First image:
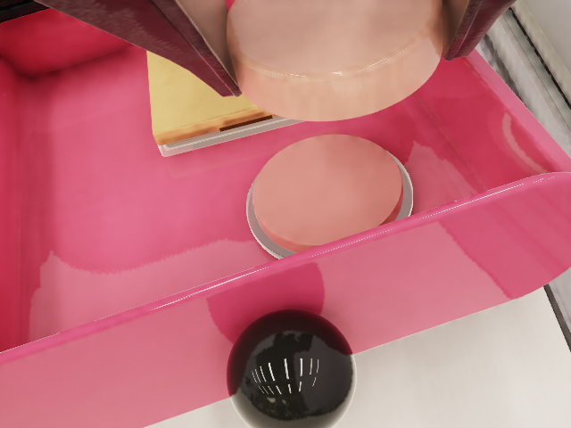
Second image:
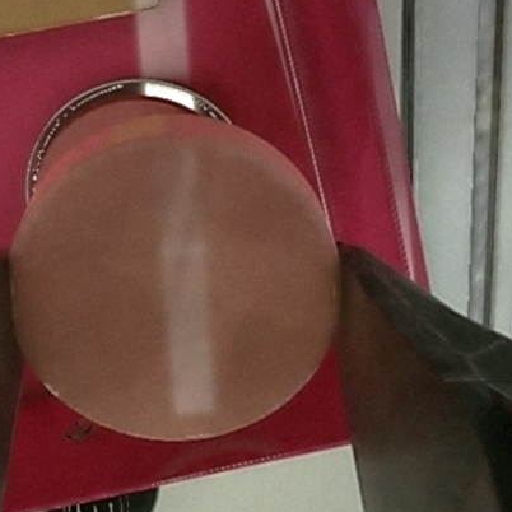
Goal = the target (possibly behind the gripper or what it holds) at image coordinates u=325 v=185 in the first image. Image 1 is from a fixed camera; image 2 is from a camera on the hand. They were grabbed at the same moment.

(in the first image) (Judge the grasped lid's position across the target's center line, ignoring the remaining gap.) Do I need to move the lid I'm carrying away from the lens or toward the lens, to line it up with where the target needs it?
I need to move it toward the lens.

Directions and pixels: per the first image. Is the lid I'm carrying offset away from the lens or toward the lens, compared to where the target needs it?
It's offset away from the lens.

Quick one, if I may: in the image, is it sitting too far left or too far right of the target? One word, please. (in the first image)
right

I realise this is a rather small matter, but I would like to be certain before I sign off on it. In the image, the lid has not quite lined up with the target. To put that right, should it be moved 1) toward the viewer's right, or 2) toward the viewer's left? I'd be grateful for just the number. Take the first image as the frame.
2

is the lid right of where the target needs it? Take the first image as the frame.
yes
